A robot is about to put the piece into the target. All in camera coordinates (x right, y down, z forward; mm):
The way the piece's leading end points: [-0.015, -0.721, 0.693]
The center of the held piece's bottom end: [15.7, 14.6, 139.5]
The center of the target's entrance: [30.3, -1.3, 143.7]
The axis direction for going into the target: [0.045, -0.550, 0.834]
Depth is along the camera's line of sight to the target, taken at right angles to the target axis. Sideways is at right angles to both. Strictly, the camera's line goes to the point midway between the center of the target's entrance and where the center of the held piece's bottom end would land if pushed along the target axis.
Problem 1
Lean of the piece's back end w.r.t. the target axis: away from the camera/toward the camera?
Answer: Away
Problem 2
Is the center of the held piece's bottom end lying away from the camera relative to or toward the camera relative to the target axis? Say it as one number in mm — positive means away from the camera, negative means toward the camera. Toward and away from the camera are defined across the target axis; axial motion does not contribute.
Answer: 7.8
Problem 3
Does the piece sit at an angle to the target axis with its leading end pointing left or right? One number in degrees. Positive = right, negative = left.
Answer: -1
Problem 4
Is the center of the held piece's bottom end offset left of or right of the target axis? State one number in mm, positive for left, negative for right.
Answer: 16.0
